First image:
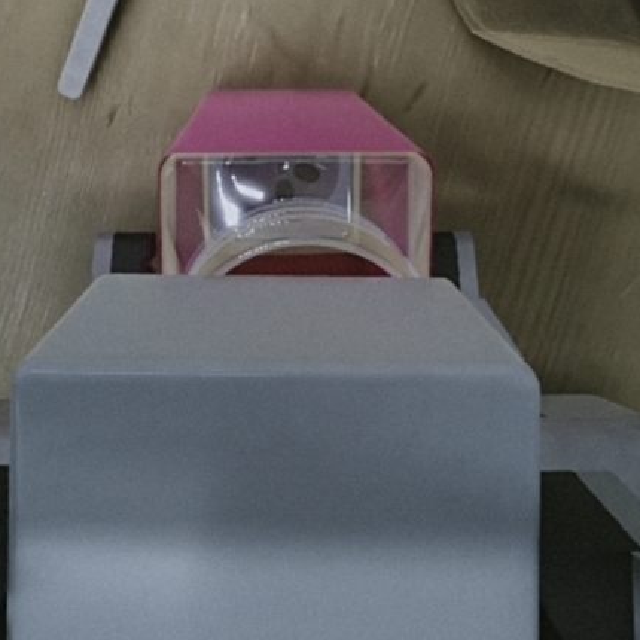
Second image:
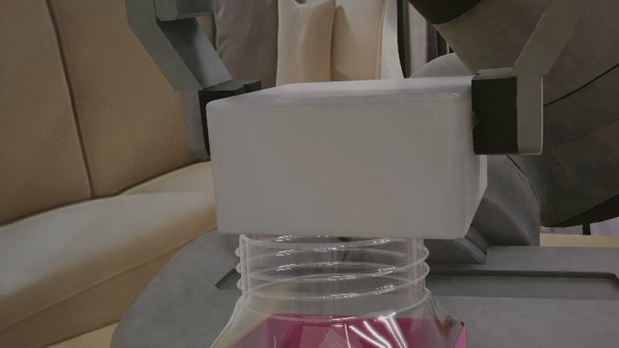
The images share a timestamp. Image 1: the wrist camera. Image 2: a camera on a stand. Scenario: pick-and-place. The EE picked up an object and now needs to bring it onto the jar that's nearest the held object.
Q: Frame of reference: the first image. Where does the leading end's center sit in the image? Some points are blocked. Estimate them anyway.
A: (272, 458)
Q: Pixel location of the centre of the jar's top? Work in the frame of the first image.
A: (306, 372)
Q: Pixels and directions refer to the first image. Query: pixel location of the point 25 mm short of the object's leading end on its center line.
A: (272, 600)
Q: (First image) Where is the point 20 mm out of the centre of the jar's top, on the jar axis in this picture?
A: (318, 467)
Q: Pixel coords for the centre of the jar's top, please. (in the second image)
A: (330, 228)
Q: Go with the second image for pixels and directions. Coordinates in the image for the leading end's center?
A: (363, 207)
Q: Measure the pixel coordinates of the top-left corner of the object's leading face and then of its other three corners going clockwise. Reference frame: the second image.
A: (213, 234), (295, 184), (488, 184), (464, 240)
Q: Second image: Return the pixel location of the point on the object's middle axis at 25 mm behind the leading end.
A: (358, 106)
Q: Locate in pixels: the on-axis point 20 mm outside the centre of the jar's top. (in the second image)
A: (326, 143)
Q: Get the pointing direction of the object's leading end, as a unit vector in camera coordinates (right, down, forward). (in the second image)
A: [0.06, 0.98, 0.18]
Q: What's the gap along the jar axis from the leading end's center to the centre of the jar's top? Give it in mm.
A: 3.4 mm
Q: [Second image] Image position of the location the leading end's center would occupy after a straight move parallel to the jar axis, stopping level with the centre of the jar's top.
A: (364, 220)
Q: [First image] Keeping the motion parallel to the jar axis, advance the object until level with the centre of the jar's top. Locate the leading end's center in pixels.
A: (272, 442)
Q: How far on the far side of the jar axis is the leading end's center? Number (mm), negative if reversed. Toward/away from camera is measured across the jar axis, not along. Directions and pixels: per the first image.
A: 11.2
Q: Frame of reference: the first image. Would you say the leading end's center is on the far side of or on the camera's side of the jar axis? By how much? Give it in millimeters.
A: Far side, 11.2 mm
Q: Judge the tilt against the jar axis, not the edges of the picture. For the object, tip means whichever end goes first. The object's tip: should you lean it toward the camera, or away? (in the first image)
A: toward
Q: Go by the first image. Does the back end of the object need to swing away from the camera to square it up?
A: Yes
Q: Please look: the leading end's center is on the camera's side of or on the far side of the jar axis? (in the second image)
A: Far side
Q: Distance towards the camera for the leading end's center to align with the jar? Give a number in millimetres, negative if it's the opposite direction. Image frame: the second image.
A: 9.7
